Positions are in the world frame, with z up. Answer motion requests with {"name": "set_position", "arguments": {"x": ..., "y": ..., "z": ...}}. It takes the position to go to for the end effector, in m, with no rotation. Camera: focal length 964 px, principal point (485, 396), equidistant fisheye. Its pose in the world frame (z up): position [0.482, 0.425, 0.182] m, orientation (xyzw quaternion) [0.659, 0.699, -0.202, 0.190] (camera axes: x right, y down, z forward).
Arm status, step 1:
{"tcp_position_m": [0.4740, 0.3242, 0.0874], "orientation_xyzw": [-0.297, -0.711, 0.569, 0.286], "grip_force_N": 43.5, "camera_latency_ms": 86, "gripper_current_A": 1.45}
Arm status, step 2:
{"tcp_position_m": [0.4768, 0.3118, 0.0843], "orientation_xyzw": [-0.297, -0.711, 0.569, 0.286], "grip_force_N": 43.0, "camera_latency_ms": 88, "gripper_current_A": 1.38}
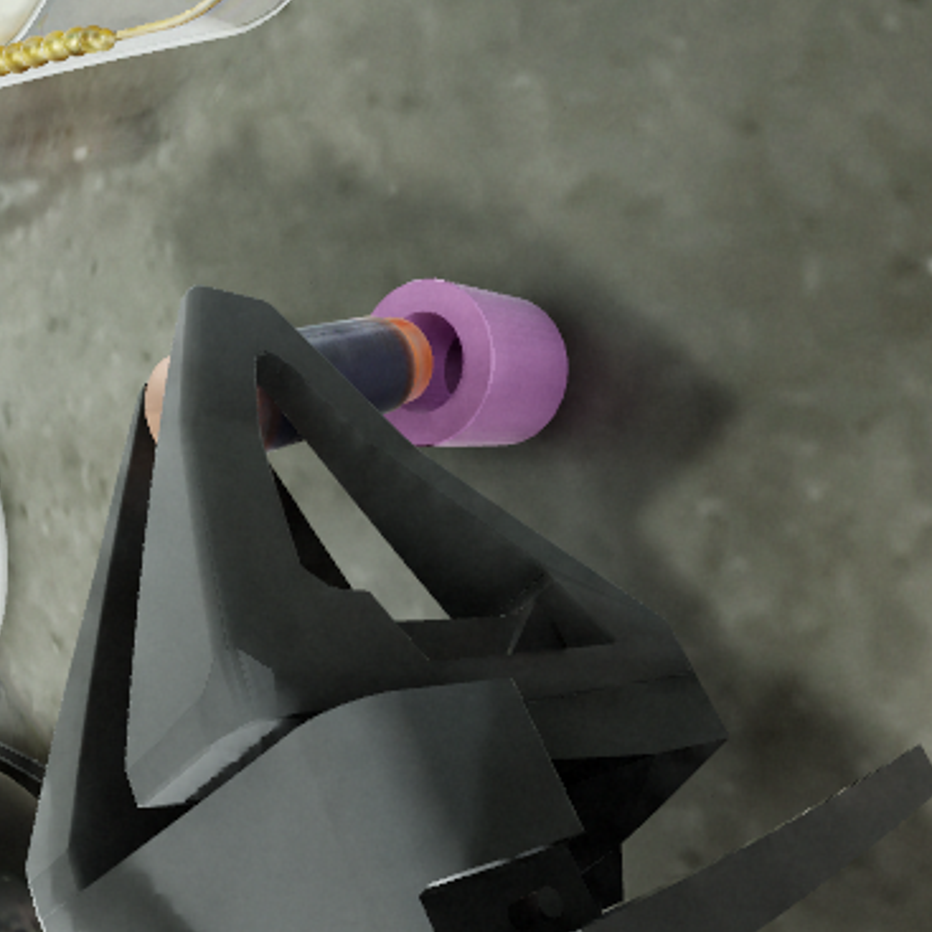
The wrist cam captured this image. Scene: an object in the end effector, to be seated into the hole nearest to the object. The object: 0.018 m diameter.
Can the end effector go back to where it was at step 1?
{"name": "set_position", "arguments": {"x": 0.4740, "y": 0.3242, "z": 0.0874}}
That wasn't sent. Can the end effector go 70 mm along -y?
{"name": "set_position", "arguments": {"x": 0.4768, "y": 0.2418, "z": 0.0843}}
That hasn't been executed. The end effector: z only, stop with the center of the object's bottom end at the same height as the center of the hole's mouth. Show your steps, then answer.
Now at [0.4768, 0.3118, 0.0843]
Move by [0.0000, 0.0000, -0.0077]
x: 0.4768 + 0.0000 = 0.4768
y: 0.3118 + 0.0000 = 0.3118
z: 0.0843 - 0.0077 = 0.0766
Answer: {"name": "set_position", "arguments": {"x": 0.4768, "y": 0.3118, "z": 0.0766}}
